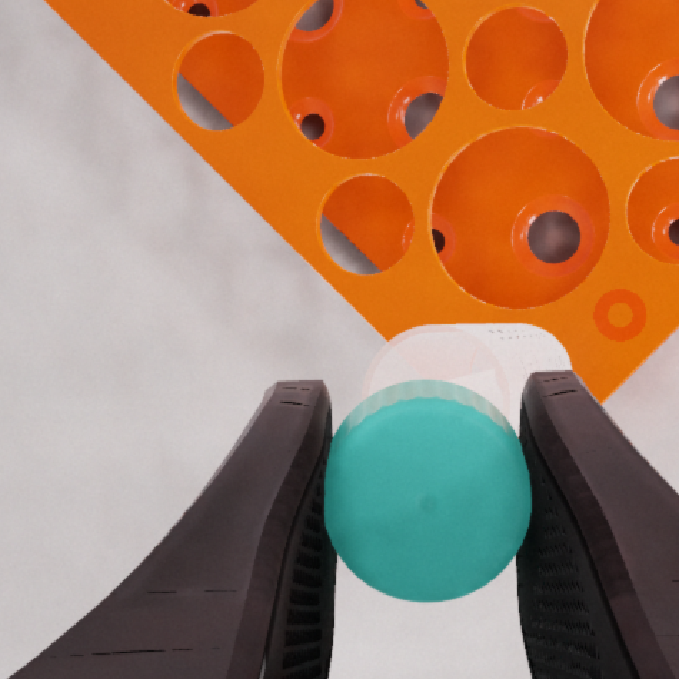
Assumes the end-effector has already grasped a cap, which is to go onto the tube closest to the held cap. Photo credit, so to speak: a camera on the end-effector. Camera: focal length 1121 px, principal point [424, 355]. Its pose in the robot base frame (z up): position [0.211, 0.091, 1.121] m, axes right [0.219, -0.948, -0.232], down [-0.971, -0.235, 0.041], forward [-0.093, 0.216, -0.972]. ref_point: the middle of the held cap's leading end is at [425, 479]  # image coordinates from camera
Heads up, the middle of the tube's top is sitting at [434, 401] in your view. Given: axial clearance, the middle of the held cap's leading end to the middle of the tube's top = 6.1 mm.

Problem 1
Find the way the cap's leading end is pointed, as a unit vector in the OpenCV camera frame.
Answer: [-0.02, -0.11, 0.99]
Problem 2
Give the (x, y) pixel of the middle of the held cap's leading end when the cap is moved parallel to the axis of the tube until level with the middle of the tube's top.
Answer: [438, 470]
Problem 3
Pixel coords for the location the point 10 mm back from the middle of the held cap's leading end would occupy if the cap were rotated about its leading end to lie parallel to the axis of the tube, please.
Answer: [401, 494]
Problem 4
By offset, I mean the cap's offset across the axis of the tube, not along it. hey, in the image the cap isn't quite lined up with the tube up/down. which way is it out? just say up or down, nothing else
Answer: down
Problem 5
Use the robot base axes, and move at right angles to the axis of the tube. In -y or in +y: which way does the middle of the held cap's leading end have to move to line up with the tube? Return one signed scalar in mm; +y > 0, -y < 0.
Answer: 2.1
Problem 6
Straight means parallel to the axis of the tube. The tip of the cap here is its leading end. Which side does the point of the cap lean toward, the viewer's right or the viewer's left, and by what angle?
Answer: The viewer's left, 14°
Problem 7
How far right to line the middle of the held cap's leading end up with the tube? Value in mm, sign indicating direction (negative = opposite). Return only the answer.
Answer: -0.4
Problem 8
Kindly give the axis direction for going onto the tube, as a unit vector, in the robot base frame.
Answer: [0.00, 0.00, -1.00]
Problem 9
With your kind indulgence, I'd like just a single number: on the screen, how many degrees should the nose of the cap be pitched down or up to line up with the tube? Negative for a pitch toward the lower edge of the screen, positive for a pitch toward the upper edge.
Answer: -4°
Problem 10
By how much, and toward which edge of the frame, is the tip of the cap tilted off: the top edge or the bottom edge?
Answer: 4° toward the top edge
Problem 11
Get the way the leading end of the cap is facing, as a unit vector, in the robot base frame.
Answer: [0.01, 0.26, -0.97]
